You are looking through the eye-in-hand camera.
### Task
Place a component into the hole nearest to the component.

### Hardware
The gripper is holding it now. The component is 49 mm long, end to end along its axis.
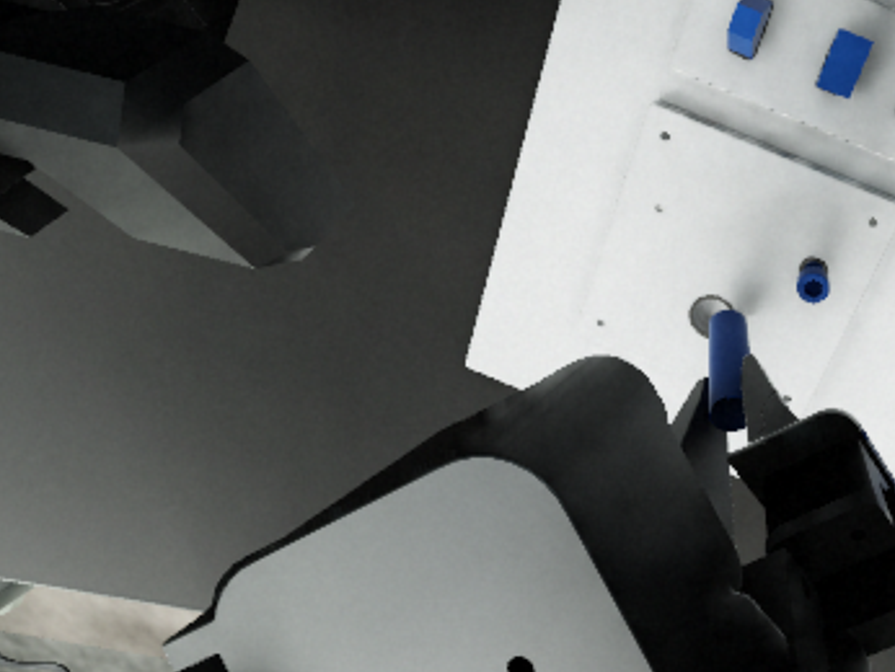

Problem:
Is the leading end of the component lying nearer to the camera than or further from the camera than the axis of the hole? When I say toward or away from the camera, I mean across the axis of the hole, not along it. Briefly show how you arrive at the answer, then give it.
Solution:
Leading end at [727, 324], hole at [712, 317]
Gap along the axis ≈ 9.4 mm
Pushed straight in, it lands at [731, 314]
Its miss has a component of 9.6 px nearer to the camera
Scale that way ≈ 2.07 px/mm
Offset = 9.6 / 2.07 = 4.6 mm
Answer: Nearer
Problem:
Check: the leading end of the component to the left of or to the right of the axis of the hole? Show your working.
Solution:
Leading end at [727, 324], hole at [712, 317]
Gap along the axis ≈ 9.4 mm
Pushed straight in, it lands at [731, 314]
Its miss has a component of 16.7 px to the right
Scale that way ≈ 2.3 px/mm
Offset = 16.7 / 2.3 = 7.3 mm
Answer: Right
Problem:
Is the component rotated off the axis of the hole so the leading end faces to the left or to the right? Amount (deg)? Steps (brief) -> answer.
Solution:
Leading end at [727, 324]
30 mm back along its center line: [730, 374]
If it were straight, that would be at [714, 363]
The difference has a component of 19.3 px to the right
At about 2.76 px/mm, that's 19.3 / 2.76 = 7.0 mm
Its rear end leans asin(7.0 / 30) = 13° that way, so its leading end points to the left
Answer: Left, 13 degrees
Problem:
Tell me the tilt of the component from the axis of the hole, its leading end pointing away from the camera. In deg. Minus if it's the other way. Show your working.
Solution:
Leading end at [727, 324]
30 mm back along its center line: [730, 374]
If it were straight, that would be at [714, 363]
The difference has a component of 6.2 px further from the camera
At about 2.41 px/mm, that's 6.2 / 2.41 = 2.6 mm
Its rear end leans asin(2.6 / 30) = 5° that way, so its leading end points nearer to the camera
Answer: -5
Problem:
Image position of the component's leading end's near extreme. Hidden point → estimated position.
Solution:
[734, 309]
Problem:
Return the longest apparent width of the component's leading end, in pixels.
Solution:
39 px
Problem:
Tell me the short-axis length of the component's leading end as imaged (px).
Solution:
31 px
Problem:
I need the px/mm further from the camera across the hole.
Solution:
2.1
